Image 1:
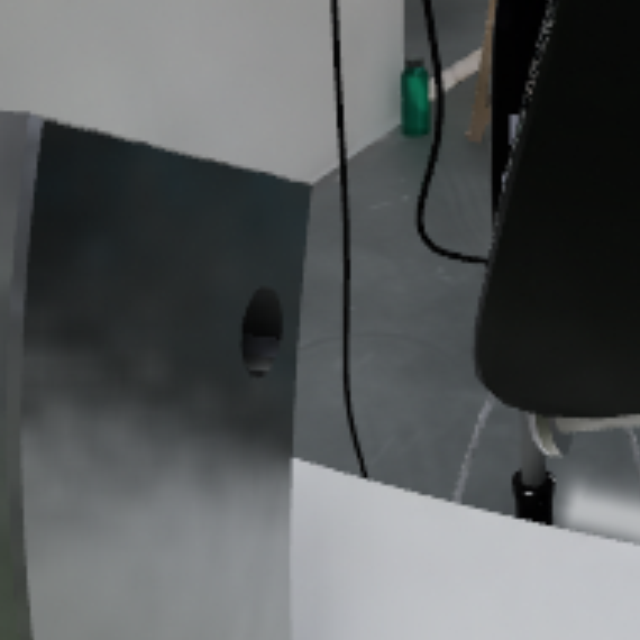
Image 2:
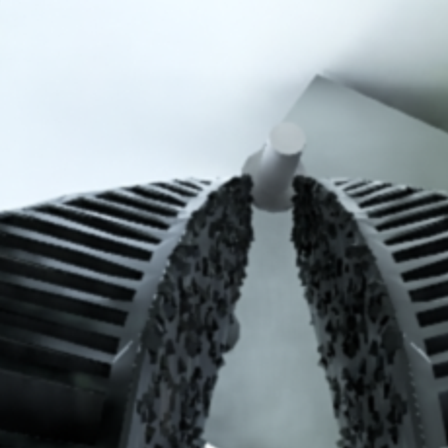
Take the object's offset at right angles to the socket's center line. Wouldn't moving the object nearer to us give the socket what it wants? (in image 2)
Yes

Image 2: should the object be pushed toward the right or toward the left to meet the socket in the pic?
toward the left

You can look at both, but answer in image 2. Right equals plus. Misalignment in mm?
3.9 mm

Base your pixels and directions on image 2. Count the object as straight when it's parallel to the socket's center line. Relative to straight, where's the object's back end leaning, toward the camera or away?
It's leaning toward the camera.

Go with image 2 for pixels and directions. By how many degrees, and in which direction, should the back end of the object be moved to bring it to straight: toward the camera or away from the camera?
14°, away from the camera
